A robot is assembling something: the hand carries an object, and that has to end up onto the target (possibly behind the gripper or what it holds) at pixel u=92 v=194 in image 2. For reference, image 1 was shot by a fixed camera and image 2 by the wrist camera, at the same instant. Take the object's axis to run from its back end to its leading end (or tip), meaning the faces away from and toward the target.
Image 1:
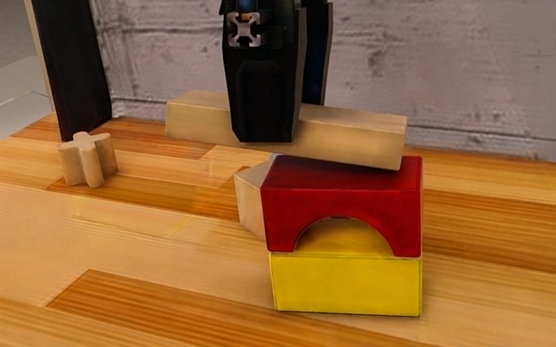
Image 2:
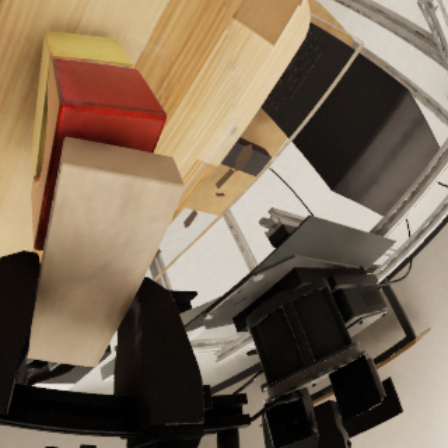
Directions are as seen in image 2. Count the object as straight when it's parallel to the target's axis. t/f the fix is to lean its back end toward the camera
false
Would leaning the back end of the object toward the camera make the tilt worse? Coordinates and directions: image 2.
Yes
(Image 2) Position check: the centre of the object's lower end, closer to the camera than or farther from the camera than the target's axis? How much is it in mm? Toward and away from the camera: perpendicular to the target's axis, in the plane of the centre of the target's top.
21 mm farther
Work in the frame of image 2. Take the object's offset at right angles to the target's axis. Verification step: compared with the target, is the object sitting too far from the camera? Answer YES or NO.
YES
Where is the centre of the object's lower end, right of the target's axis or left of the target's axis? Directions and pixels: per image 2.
Left
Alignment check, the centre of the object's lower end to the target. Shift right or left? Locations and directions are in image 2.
Right
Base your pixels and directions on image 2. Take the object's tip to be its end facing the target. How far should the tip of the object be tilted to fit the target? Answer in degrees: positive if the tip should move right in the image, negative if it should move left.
-8°
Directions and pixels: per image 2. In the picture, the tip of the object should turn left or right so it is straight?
left
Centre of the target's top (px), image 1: [343, 170]
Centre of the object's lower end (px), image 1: [286, 144]
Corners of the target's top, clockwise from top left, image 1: [276, 153], [423, 154], [420, 190], [258, 187]
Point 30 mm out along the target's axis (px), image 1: [338, 98]
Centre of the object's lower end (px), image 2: [85, 265]
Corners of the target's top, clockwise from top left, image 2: [60, 102], [170, 115], [112, 253], [32, 252]
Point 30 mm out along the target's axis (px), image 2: [111, 279]
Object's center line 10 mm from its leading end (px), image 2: [84, 289]
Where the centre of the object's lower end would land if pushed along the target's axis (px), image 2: [80, 238]
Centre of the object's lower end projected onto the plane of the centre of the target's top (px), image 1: [288, 170]
